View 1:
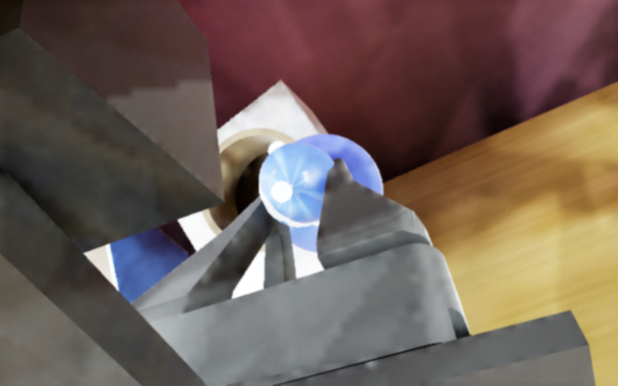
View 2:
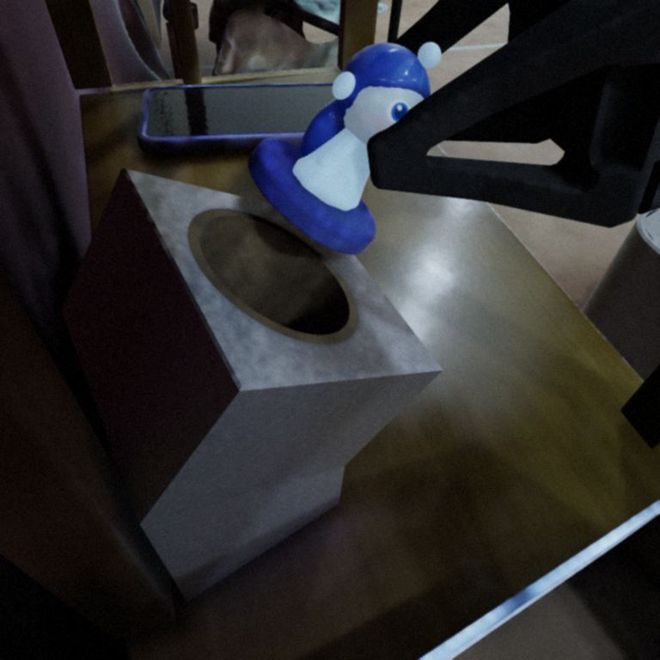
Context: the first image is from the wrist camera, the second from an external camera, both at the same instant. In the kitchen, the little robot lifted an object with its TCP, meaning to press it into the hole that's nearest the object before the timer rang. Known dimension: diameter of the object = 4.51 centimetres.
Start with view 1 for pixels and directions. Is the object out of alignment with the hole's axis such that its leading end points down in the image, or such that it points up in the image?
up
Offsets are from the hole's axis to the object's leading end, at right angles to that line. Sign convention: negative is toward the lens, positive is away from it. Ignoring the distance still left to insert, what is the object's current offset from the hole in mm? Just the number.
-30.9
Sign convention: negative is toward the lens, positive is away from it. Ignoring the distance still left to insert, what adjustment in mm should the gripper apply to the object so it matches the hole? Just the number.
30.9
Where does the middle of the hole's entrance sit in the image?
(256, 189)
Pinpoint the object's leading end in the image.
(324, 193)
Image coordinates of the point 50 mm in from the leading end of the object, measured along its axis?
(286, 189)
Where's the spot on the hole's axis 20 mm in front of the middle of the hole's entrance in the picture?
(237, 183)
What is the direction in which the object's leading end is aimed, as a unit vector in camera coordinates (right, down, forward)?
[0.26, 0.03, 0.97]
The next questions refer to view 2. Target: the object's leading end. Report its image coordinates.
(309, 203)
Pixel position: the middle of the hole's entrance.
(279, 271)
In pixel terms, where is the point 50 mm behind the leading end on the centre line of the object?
(419, 63)
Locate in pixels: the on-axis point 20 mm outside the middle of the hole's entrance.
(319, 213)
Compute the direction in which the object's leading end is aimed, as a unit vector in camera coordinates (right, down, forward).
[-0.61, 0.64, 0.47]
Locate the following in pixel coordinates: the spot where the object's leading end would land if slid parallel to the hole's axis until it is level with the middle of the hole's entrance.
(294, 226)
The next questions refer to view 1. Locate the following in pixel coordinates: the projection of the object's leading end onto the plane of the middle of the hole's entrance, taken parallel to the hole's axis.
(330, 195)
